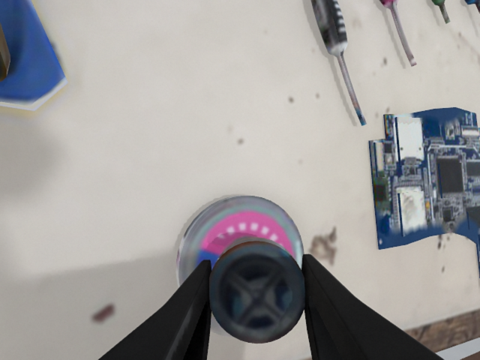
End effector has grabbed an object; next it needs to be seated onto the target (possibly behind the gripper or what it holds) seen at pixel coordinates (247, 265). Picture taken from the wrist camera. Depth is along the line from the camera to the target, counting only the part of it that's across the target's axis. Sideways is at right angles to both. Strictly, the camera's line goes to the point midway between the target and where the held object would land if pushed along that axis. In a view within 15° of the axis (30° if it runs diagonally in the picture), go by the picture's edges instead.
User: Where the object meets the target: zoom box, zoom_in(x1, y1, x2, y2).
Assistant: zoom_in(100, 70, 390, 360)
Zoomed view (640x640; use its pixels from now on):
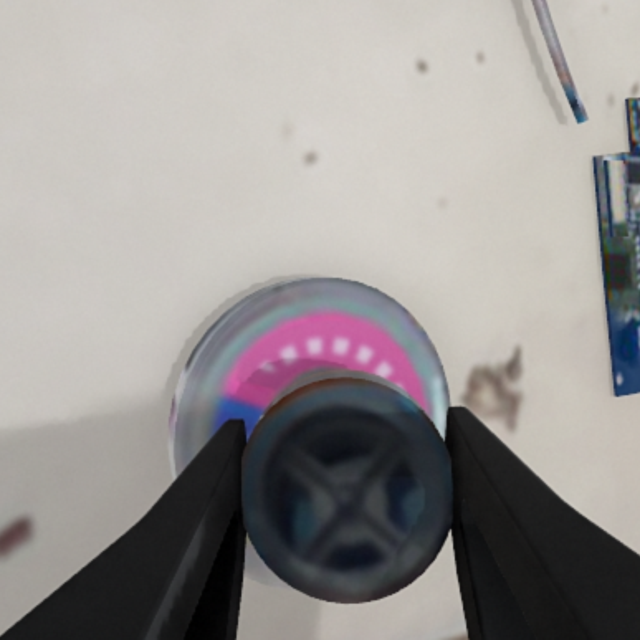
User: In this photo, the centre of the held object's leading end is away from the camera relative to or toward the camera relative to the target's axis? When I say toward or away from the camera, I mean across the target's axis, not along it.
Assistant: away
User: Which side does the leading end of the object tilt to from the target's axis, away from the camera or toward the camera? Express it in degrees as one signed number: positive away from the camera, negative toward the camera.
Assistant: +20
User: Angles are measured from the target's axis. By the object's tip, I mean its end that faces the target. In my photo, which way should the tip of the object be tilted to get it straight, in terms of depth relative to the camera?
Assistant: Toward the camera
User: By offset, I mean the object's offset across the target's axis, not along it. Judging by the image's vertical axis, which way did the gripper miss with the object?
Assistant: Down
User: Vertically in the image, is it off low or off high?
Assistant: Low
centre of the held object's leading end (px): [345, 472]
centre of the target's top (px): [326, 431]
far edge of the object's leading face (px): [430, 534]
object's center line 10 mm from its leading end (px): [346, 491]
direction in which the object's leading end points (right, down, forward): [0.04, 0.04, 1.00]
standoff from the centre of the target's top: 8.1 mm
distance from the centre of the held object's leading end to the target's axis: 5.6 mm
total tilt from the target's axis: 24°
